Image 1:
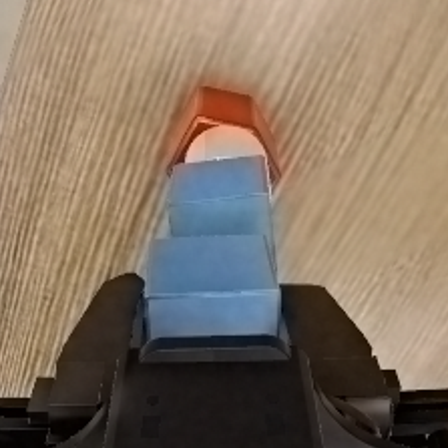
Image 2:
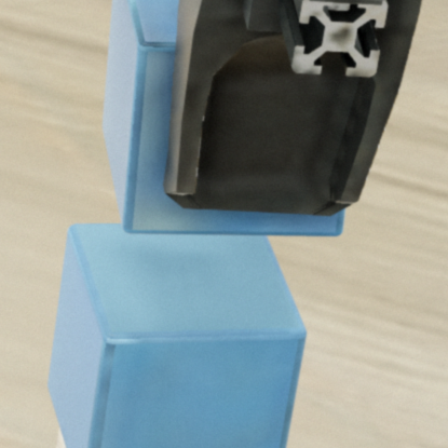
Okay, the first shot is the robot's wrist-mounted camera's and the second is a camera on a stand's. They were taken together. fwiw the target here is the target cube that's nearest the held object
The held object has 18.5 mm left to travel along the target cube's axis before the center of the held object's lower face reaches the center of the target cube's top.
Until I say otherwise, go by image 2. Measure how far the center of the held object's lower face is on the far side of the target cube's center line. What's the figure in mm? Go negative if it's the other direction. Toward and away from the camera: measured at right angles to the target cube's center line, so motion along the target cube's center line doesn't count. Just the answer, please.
-3
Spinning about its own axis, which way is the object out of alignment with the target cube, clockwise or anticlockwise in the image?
It's out clockwise.
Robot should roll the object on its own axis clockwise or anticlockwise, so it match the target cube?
anticlockwise
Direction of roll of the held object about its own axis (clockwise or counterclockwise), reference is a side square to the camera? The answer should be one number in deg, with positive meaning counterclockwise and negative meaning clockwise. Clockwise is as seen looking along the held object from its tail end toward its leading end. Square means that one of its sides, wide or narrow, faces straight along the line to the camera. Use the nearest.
9.7
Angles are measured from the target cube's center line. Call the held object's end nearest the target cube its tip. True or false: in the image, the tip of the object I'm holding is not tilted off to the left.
True
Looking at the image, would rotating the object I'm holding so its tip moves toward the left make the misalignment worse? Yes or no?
No
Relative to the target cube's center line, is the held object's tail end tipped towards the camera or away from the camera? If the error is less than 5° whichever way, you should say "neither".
neither
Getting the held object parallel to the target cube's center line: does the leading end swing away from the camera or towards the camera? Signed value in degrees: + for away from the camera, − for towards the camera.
2.8
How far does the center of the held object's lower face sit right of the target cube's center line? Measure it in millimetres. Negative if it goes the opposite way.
3
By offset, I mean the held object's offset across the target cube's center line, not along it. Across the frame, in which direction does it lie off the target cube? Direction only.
right
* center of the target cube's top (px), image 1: x=224, y=246
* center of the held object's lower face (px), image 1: x=209, y=287
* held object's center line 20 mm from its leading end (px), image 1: x=213, y=329
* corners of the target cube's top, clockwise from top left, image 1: x=164, y=204, x=270, y=192, x=279, y=285, x=181, y=295
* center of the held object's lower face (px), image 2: x=219, y=181
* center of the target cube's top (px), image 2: x=186, y=275
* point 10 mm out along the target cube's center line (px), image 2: x=195, y=217
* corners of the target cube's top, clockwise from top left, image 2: x=65, y=220, x=263, y=216, x=311, y=332, x=104, y=338
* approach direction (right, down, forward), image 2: [-0.12, 0.83, 0.54]
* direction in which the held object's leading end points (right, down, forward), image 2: [-0.08, 0.86, 0.50]
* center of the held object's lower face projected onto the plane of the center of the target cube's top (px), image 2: x=202, y=291
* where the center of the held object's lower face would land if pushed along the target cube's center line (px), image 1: x=211, y=252
